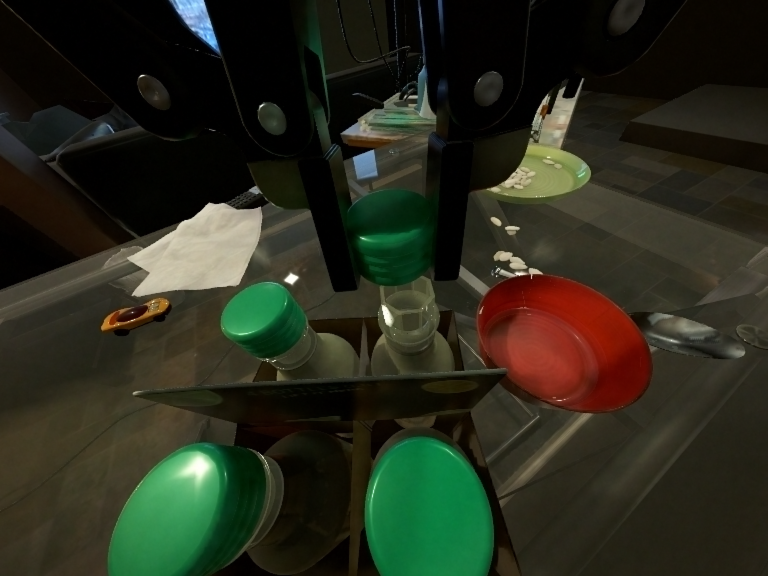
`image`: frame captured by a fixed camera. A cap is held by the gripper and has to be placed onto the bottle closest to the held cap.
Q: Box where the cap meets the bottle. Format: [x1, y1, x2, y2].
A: [310, 180, 490, 360]
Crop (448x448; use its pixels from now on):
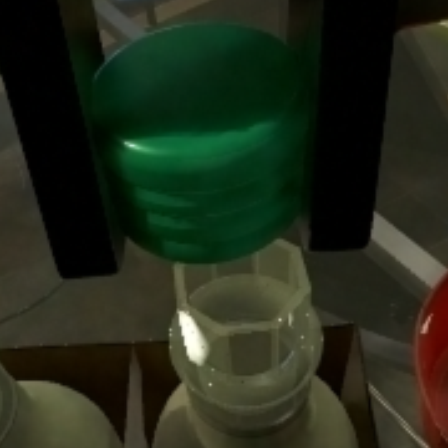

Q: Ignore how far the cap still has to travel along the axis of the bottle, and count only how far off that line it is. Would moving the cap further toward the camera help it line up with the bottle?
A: Yes

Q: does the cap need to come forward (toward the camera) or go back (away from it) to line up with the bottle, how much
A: forward, 5 mm

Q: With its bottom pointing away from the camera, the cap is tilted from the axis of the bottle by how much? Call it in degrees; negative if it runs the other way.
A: 2

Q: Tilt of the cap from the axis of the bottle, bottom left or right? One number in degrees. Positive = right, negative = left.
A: -1

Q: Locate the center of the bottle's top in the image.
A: (239, 277)

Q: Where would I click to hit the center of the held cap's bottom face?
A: (207, 191)

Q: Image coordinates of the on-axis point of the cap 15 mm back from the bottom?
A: (196, 98)

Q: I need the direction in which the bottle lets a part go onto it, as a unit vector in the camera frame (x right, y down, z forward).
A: [0.12, 0.62, 0.77]

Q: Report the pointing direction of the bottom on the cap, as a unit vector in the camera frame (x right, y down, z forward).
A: [0.11, 0.59, 0.80]

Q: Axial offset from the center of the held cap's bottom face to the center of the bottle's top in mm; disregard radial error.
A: 13 mm

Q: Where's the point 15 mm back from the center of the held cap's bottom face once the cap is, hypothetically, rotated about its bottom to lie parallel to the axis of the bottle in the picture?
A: (195, 95)

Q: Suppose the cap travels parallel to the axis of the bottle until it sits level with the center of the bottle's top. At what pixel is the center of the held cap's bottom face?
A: (215, 253)
